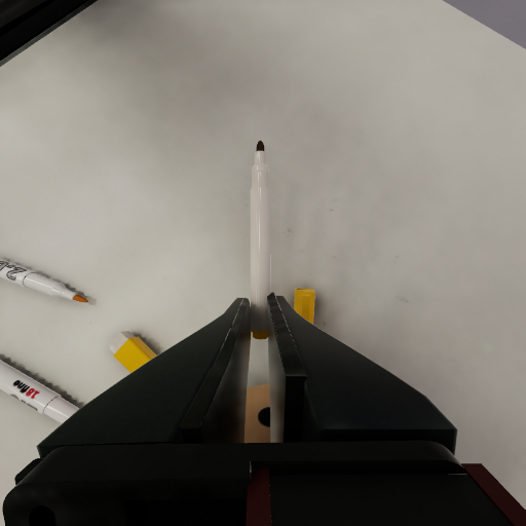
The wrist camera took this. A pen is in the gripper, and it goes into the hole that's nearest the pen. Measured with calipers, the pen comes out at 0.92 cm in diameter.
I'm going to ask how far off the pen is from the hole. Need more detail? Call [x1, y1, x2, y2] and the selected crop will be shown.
[140, 210, 380, 450]
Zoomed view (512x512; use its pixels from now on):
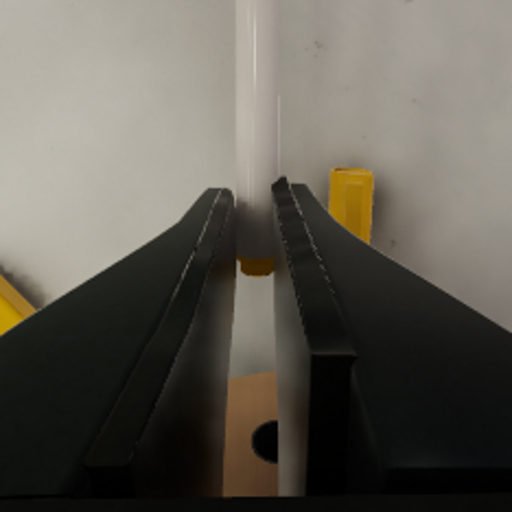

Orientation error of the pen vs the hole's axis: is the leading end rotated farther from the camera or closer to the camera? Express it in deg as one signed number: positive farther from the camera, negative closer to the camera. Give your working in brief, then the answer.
If it were straight, the pen would be seen about 60° from end-on
It's seen about 71° from end-on
Its tail end leans 71 - 60 = 11° farther from the camera, so its leading end points closer to the camera
Answer: -11

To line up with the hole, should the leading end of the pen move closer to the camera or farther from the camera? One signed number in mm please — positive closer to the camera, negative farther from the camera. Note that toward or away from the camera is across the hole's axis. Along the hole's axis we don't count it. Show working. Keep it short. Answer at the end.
Leading end at [257, 272], hole at [276, 440]
Gap along the axis ≈ 34.6 mm
Pushed straight in, it lands at [260, 410]
Its miss has a component of 30.4 px farther from the camera
Scale that way ≈ 3.7 px/mm
Offset = 30.4 / 3.7 = 8.2 mm
Answer: +8.2

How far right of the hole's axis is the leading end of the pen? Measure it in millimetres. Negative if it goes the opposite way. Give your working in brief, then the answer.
Leading end at [257, 272], hole at [276, 440]
Gap along the axis ≈ 34.6 mm
Pushed straight in, it lands at [260, 410]
Its miss has a component of 16.2 px left
Scale that way ≈ 4.56 px/mm
Offset = 16.2 / 4.56 = 3.6 mm
Answer: -3.6

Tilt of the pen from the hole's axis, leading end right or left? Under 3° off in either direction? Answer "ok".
ok

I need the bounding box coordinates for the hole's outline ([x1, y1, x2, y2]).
[253, 422, 300, 461]

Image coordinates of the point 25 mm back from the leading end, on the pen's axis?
[257, 154]

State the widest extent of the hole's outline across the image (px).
46

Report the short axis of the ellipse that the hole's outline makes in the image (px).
39

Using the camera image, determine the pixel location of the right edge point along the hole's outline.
[300, 440]

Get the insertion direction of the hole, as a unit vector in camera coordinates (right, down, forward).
[0.01, 0.98, 0.22]

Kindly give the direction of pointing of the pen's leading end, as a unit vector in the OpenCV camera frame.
[0.00, 1.00, 0.03]

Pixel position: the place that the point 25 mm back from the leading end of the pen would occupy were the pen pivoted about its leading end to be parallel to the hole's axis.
[255, 159]

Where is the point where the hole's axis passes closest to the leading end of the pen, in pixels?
[275, 293]

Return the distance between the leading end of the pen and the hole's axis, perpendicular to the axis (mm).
9.0
